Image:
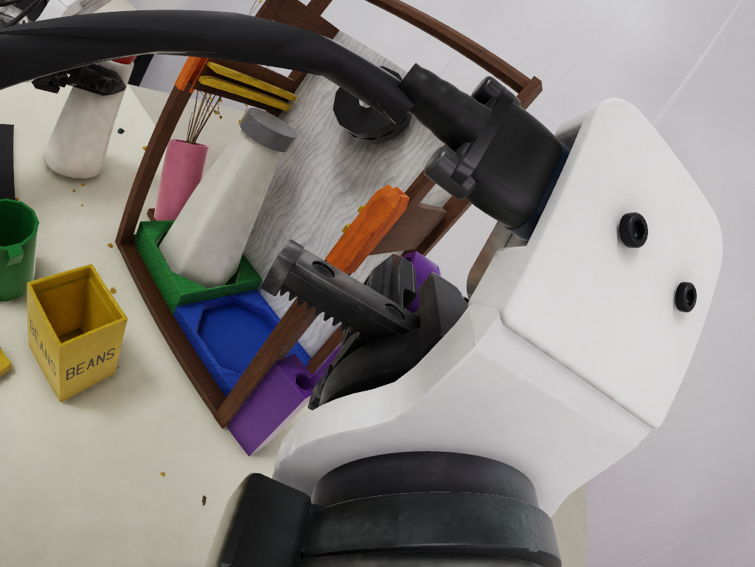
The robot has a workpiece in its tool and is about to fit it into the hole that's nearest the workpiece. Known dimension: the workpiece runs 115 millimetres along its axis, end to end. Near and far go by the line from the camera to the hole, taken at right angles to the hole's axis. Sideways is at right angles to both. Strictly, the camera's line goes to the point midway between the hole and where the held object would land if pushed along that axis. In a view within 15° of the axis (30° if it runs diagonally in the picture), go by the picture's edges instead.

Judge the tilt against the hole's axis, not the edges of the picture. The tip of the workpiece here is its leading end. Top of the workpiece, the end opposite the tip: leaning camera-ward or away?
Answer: Camera-ward

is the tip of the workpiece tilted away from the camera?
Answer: yes

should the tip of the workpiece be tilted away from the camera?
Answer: no

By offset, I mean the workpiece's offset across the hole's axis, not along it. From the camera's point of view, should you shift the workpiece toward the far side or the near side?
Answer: The near side

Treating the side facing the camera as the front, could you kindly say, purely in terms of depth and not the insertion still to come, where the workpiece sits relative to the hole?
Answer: Behind it

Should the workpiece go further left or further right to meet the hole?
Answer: left

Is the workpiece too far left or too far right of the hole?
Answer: right

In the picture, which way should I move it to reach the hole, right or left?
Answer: left
